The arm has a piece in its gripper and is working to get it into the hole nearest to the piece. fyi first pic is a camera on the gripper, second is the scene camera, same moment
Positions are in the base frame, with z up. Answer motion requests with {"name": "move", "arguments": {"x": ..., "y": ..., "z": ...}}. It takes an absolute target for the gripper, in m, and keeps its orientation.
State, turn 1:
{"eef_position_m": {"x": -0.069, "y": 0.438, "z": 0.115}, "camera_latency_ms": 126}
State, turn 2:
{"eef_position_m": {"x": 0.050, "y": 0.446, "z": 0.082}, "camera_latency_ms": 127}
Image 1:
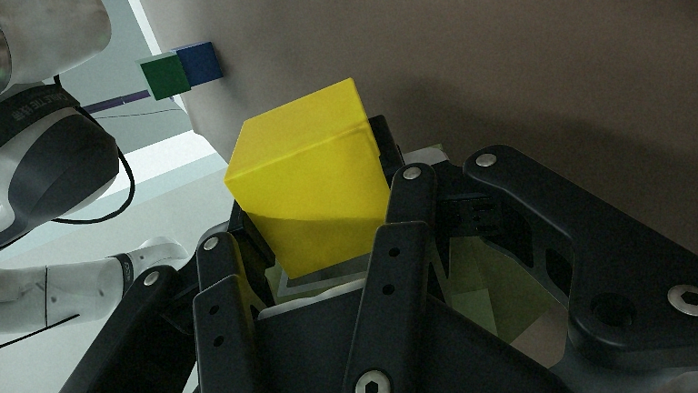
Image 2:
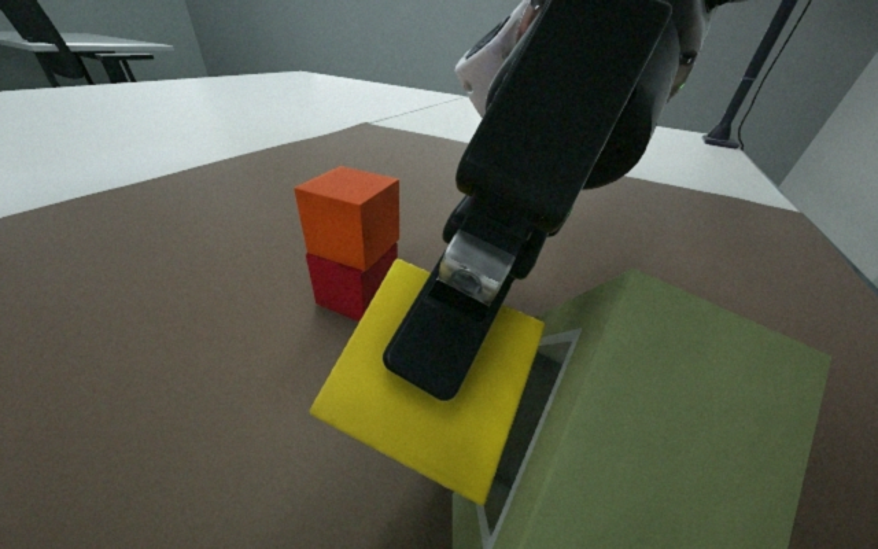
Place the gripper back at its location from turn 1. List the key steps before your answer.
Now at {"x": 0.050, "y": 0.446, "z": 0.082}
Move by {"x": -0.119, "y": -0.008, "z": 0.033}
x: 0.050 - 0.119 = -0.069
y: 0.446 - 0.008 = 0.438
z: 0.082 + 0.033 = 0.115
=> {"name": "move", "arguments": {"x": -0.069, "y": 0.438, "z": 0.115}}
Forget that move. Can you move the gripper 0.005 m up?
{"name": "move", "arguments": {"x": 0.050, "y": 0.446, "z": 0.087}}
